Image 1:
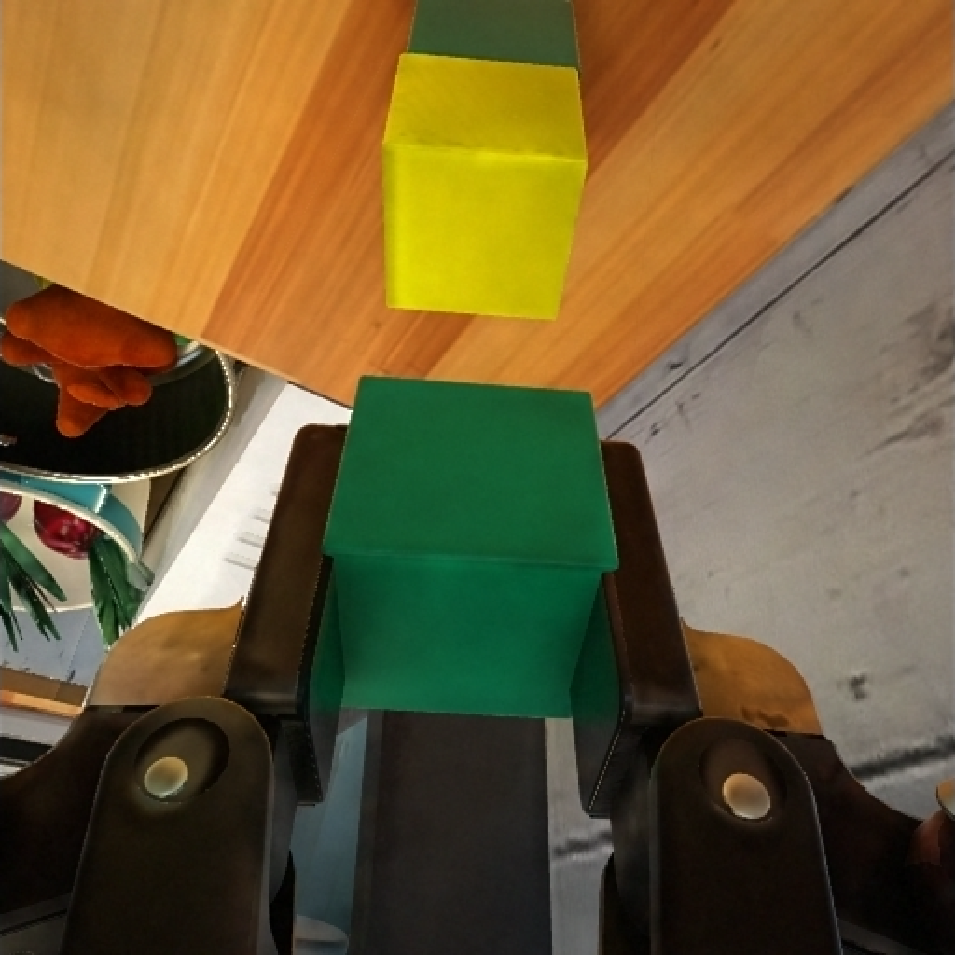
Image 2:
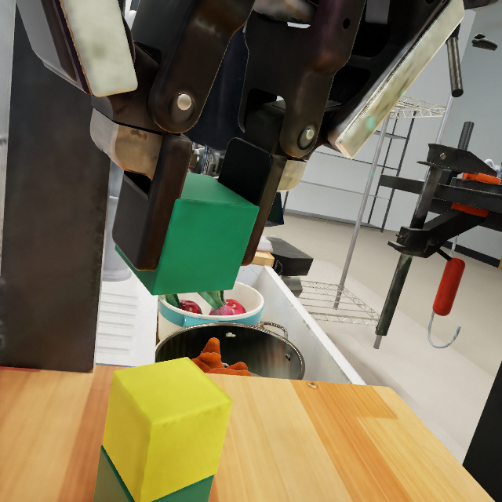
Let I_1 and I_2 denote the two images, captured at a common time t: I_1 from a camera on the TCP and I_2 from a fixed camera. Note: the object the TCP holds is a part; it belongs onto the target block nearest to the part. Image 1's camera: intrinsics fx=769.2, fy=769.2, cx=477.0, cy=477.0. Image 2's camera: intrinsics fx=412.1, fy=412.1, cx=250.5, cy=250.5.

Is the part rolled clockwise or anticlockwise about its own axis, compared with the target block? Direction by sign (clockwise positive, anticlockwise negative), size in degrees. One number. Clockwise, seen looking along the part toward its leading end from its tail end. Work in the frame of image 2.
0.0

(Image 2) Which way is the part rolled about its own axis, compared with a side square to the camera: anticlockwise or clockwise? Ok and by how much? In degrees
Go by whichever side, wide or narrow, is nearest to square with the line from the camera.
34.1° anticlockwise

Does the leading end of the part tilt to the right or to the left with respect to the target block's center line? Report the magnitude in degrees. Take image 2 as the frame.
5.1° left

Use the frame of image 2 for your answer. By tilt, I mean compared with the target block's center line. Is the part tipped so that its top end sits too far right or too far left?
right

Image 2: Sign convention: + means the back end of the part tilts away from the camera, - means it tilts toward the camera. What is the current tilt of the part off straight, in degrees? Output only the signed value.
-7.9

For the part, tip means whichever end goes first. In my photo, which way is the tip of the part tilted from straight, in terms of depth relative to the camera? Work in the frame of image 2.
Away from the camera

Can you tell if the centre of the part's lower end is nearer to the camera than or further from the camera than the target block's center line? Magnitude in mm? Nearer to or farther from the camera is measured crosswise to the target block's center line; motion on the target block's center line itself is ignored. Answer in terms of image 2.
8.5 mm further

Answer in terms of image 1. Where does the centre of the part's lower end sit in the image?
(468, 467)

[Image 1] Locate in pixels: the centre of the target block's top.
(478, 242)

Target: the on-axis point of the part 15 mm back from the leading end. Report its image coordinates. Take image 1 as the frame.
(465, 549)

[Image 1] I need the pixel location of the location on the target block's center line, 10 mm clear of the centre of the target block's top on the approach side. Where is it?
(476, 283)

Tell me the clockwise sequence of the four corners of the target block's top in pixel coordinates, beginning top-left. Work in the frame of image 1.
(380, 144), (589, 162), (557, 322), (385, 309)

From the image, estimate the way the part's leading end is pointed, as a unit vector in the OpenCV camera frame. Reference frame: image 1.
[0.02, -0.68, 0.73]

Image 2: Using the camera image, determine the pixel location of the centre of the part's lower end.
(173, 270)

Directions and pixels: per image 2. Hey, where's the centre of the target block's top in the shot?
(172, 384)

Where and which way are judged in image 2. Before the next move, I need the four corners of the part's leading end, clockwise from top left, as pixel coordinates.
(113, 249), (189, 249), (233, 290), (151, 296)

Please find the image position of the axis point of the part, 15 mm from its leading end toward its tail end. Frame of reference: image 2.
(184, 228)

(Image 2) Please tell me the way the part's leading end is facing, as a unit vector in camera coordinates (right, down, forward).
[-0.30, 0.89, 0.34]

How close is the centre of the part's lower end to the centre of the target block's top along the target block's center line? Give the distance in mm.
36.2 mm

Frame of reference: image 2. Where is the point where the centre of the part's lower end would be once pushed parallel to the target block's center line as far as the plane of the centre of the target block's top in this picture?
(156, 368)

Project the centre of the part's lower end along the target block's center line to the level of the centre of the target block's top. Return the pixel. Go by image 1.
(476, 296)
